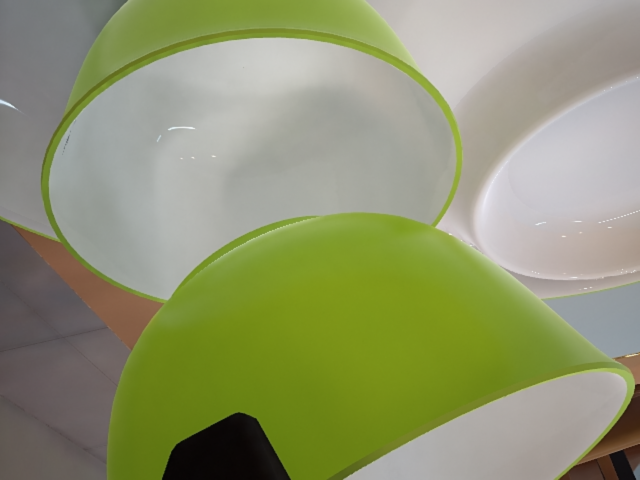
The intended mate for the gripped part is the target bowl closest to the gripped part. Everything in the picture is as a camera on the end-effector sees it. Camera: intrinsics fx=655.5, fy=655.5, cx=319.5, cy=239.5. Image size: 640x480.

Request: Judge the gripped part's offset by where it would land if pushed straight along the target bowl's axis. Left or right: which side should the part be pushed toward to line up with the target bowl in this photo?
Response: right
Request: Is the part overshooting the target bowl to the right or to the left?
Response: left
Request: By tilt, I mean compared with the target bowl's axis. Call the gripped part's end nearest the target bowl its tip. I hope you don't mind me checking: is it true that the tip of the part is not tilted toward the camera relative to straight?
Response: Yes
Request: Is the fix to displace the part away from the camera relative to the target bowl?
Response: No
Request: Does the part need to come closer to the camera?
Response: Yes.
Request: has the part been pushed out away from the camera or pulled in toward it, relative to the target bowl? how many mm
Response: pushed out away from the camera, 6.9 mm
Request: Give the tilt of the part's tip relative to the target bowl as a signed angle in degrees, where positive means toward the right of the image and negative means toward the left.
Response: -17°
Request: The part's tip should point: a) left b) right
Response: b
